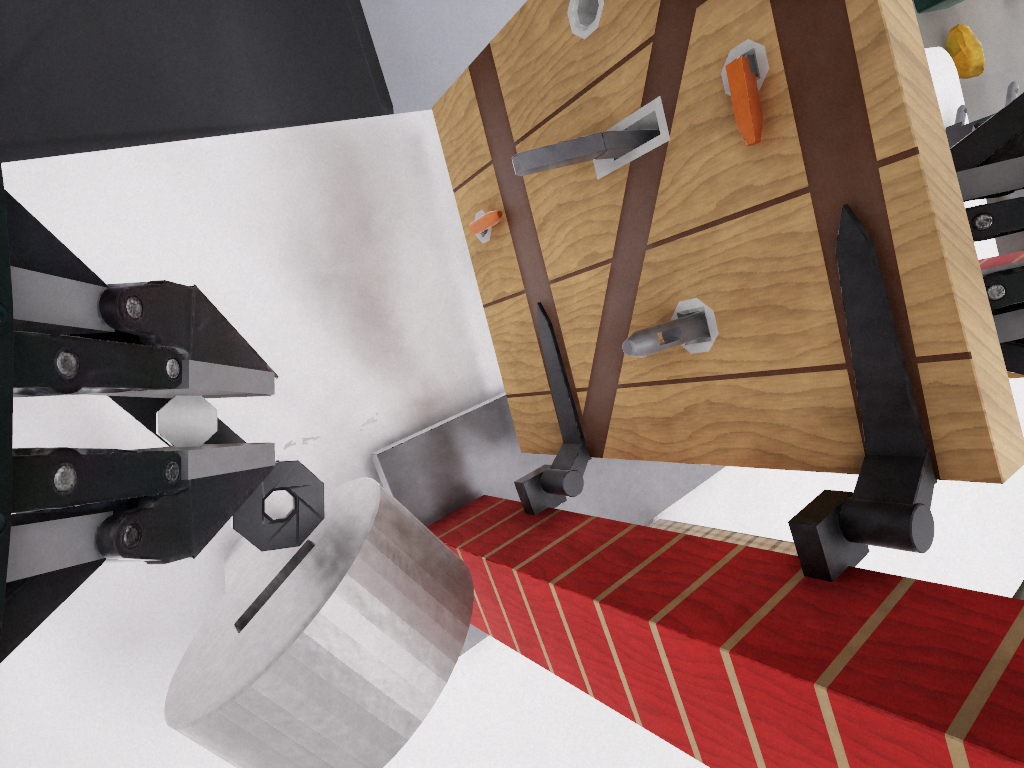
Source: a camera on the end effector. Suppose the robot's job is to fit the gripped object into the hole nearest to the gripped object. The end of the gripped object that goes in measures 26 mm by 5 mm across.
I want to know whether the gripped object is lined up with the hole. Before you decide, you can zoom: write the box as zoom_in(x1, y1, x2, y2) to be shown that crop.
zoom_in(120, 390, 460, 730)
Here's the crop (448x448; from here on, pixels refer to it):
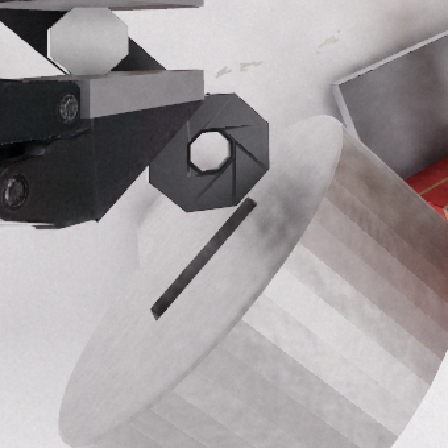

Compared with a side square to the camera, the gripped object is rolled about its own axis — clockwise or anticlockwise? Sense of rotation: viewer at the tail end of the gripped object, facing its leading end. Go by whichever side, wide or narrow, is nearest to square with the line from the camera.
Anticlockwise

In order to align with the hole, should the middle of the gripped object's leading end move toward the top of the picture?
No

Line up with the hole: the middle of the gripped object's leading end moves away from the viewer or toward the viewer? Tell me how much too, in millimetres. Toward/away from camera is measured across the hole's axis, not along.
Away, 3.3 mm

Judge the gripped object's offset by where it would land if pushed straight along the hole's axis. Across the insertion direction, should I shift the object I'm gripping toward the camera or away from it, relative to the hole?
I should shift it away from the camera.

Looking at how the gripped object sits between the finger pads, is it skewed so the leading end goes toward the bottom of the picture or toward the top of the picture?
Down
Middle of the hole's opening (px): (204, 255)
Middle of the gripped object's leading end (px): (250, 185)
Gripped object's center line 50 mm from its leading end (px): (78, 39)
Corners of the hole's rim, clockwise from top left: (247, 196), (258, 203), (156, 321), (149, 308)
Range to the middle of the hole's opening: 20.3 cm
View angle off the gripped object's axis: 74°
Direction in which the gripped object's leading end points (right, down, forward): [0.62, 0.71, 0.33]
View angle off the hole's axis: 73°
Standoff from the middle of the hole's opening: 3.6 mm
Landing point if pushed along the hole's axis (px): (262, 195)
